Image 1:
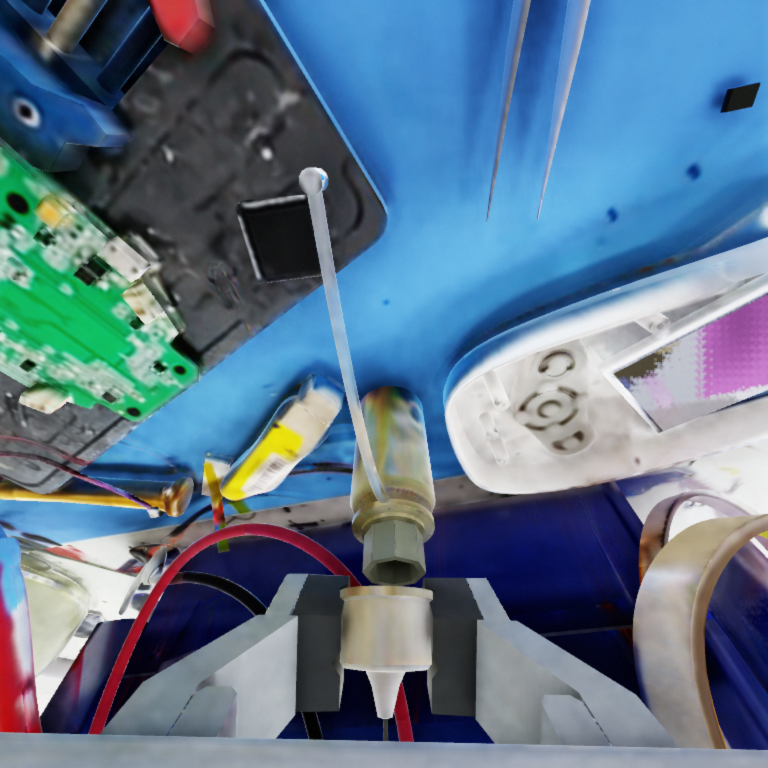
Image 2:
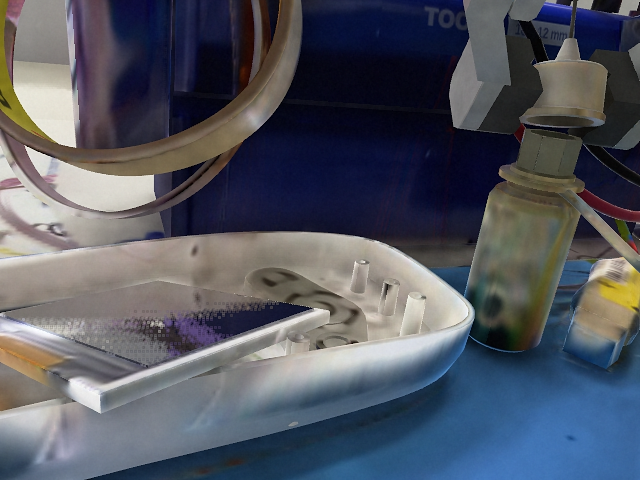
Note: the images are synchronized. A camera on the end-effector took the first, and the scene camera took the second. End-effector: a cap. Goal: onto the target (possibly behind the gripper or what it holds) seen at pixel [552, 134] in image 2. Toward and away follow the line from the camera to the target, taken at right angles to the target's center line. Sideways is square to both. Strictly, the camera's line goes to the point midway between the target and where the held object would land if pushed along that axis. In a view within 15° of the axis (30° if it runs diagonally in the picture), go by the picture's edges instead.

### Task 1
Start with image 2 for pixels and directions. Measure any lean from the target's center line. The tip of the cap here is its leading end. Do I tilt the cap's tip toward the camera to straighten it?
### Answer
No.
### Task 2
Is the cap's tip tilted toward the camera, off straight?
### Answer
Yes.
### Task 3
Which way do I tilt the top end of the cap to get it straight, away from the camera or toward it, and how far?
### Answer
Toward the camera, 15 degrees
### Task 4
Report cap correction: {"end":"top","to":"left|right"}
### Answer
{"end":"top","to":"right"}
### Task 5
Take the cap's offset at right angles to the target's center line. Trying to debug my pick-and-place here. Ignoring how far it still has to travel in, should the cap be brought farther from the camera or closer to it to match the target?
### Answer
Closer
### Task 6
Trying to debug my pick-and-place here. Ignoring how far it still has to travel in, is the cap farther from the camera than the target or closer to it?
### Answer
Farther
